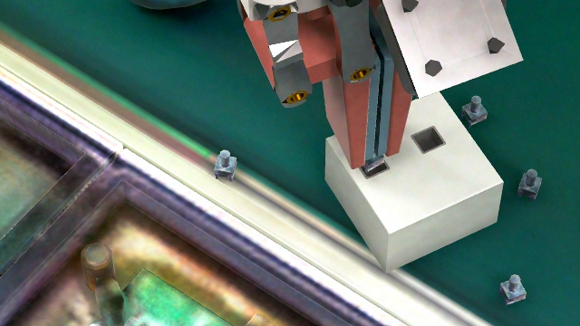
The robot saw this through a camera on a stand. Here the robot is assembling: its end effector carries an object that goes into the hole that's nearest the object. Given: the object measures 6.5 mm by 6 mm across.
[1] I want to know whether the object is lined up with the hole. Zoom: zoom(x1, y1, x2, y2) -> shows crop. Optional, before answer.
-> zoom(320, 110, 420, 210)
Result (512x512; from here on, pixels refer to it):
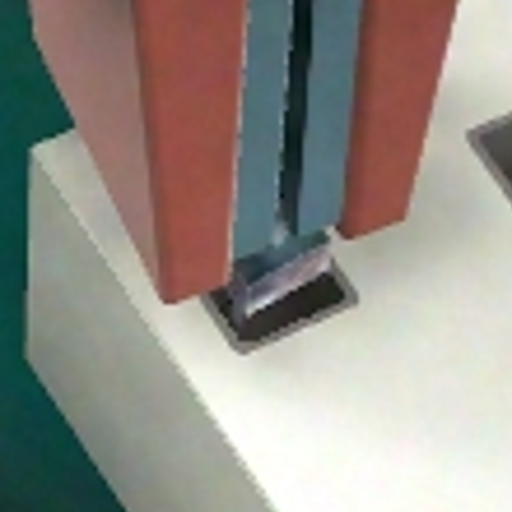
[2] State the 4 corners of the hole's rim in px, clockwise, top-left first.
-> (187, 263), (293, 216), (349, 298), (242, 345)
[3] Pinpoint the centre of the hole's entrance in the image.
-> (268, 281)
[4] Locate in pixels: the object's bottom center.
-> (258, 270)
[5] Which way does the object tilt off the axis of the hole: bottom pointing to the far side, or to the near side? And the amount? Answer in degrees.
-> 3.4° to the far side
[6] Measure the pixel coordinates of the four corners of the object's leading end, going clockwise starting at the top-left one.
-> (189, 264), (277, 214), (327, 276), (238, 327)
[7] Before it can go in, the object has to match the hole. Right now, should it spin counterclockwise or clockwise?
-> clockwise
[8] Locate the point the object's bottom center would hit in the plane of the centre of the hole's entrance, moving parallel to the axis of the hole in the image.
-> (256, 300)
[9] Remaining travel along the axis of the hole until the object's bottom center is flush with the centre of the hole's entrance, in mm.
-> 3.3 mm
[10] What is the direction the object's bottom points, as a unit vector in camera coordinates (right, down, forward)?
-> [0.00, 0.51, 0.86]
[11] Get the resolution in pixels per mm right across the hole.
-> 16.5
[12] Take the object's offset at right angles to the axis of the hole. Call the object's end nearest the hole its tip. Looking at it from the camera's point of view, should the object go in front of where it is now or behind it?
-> behind
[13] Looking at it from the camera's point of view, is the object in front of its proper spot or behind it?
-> front
